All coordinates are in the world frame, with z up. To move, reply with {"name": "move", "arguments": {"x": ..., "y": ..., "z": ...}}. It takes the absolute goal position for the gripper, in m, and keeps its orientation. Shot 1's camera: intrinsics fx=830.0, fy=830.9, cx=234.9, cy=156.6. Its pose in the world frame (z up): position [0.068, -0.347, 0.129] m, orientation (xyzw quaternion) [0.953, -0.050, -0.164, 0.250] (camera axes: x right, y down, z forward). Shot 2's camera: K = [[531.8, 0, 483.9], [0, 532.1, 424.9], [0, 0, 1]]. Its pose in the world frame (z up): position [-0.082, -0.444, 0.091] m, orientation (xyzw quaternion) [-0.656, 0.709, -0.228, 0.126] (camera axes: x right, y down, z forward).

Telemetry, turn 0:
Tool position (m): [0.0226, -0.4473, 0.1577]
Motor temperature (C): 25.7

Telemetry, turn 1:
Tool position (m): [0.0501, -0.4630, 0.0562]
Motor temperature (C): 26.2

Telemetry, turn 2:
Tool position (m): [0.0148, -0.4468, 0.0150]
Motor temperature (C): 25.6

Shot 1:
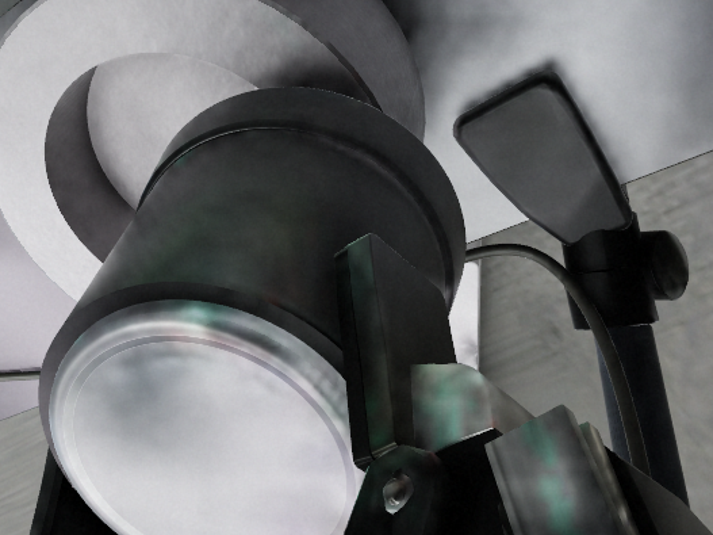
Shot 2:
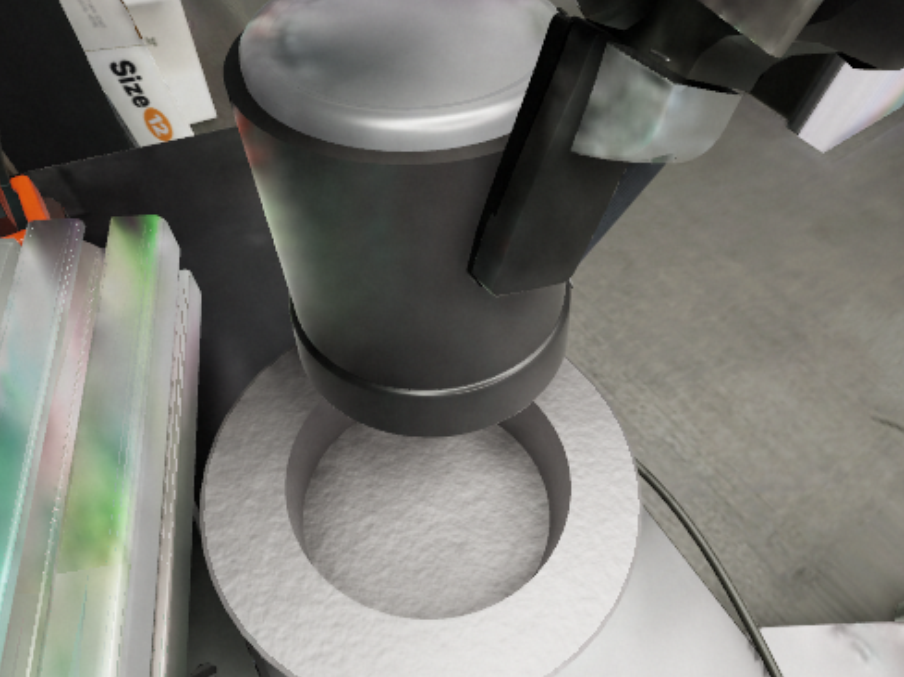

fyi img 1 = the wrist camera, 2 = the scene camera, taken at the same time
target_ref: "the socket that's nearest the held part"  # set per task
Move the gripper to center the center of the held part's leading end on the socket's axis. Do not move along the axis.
{"name": "move", "arguments": {"x": -0.0226, "y": -0.4447, "z": 0.0150}}
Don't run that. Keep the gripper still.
{"name": "move", "arguments": {"x": 0.0148, "y": -0.4468, "z": 0.0150}}
